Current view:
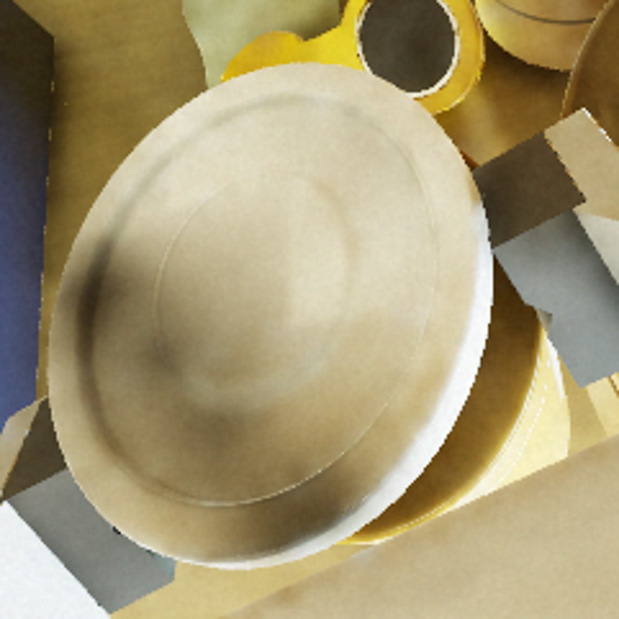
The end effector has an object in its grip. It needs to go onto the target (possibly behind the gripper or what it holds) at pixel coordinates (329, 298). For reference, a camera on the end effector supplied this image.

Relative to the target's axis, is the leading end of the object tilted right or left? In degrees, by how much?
right, 11°
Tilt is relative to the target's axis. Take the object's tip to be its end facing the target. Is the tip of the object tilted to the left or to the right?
The tip is tilted to the right.
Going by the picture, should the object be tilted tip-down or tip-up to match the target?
tip-up
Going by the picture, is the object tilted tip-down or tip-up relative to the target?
tip-down
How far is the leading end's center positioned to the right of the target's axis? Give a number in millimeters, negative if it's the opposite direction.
-3.5
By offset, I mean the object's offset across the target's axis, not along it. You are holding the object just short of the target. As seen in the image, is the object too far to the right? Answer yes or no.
No
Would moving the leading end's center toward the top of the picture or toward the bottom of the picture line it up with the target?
up
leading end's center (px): [262, 284]
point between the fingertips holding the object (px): [318, 305]
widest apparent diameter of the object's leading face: 508 px
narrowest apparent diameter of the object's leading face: 398 px
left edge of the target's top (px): [140, 312]
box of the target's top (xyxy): [139, 112, 540, 543]
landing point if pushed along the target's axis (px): [300, 313]
